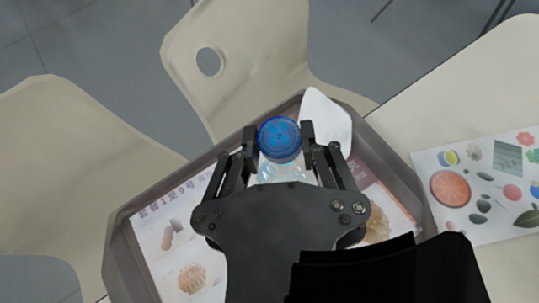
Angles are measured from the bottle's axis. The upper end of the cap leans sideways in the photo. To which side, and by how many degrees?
Left, 5°
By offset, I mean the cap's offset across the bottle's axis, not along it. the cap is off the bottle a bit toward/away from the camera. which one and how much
away, 3.7 mm
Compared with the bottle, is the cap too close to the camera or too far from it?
Too far
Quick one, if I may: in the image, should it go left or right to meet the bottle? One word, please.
right
